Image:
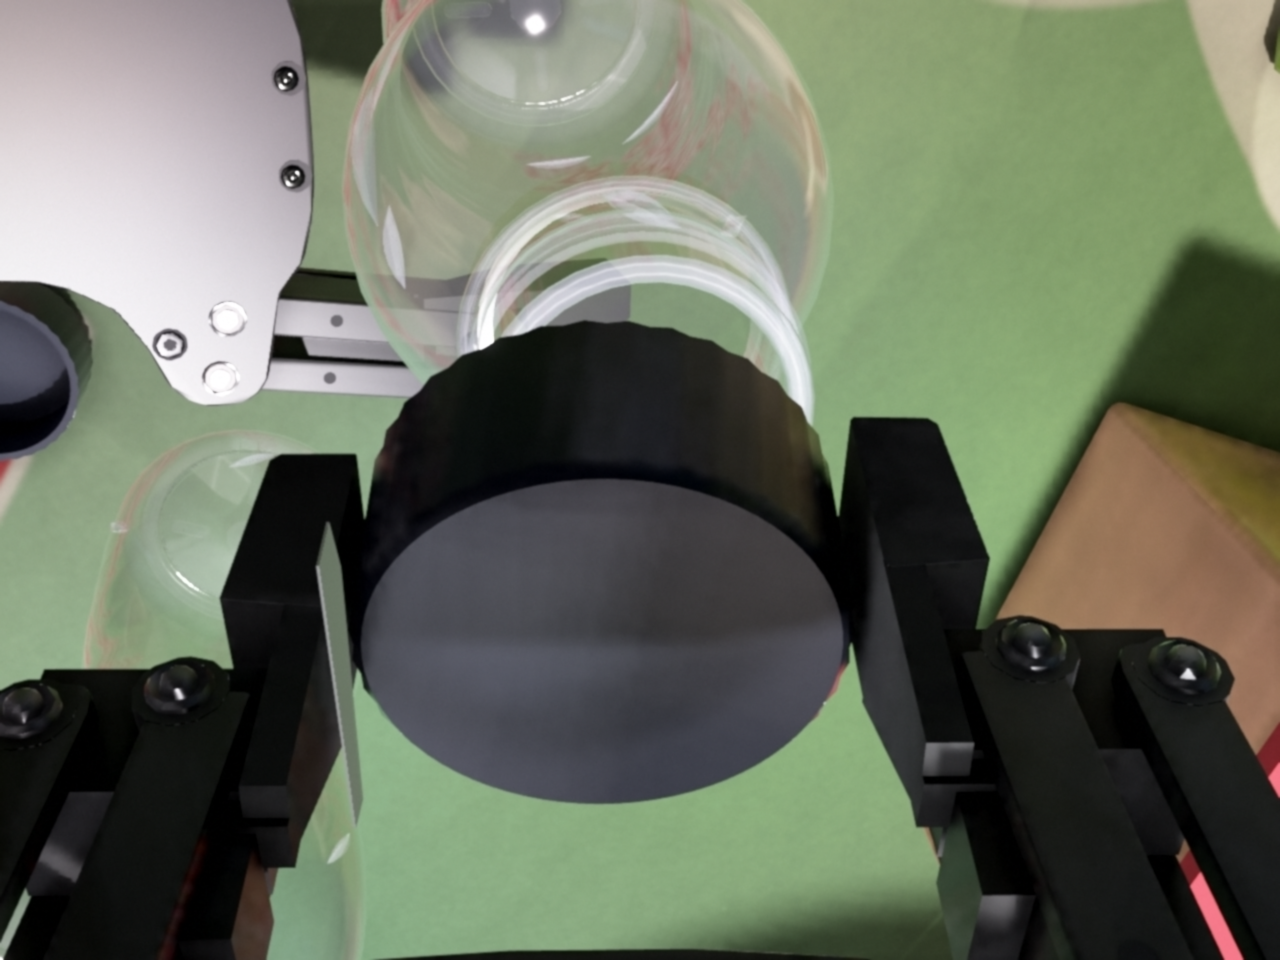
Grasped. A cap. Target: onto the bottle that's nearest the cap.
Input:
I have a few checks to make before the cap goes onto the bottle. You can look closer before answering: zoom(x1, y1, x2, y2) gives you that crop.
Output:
zoom(260, 130, 1010, 880)
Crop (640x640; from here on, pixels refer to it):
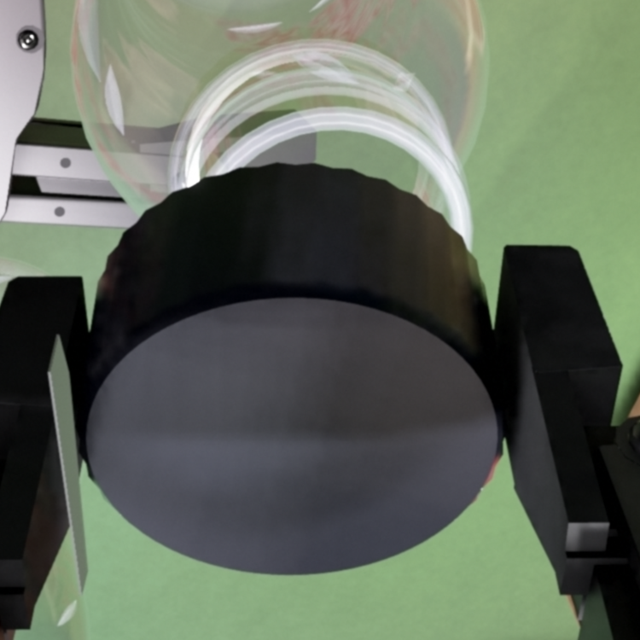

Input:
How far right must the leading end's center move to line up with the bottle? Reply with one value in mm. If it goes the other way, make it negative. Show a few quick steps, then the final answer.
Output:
Leading end at (291, 321), bottle at (332, 249)
Gap along the axis ≈ 16.2 mm
Pushed straight on, it lands at (277, 252)
Its miss has a component of 54.2 px left
Scale that way ≈ 8.73 px/mm
Offset = 54.2 / 8.73 = 6.2 mm
Answer: +6.2

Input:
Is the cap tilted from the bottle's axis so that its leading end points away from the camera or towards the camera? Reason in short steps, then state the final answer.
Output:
If it were straight, the cap would be seen about 30° from end-on
It's seen about 42° from end-on
Its back end leans 42 - 30 = 12° away from the camera, so its leading end points towards the camera
Answer: Towards

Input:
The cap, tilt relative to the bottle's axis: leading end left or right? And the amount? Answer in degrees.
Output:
Right, 8°

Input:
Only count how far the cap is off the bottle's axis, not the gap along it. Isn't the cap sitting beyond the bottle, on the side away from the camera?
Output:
No

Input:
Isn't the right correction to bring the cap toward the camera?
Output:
No

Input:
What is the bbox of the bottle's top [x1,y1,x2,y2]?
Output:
[187, 112, 475, 372]

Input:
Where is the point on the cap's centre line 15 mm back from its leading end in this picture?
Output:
(292, 428)

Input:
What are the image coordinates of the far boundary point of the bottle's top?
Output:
(361, 369)

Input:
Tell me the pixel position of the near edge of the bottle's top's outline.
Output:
(300, 115)

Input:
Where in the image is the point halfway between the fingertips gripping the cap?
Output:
(292, 331)

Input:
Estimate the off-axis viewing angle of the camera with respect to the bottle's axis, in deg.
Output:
27°

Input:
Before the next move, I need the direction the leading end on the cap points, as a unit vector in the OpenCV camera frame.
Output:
[-0.02, -0.66, 0.75]

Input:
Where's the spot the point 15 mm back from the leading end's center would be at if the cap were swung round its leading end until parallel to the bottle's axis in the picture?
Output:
(308, 400)

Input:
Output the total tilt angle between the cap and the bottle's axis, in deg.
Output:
14°
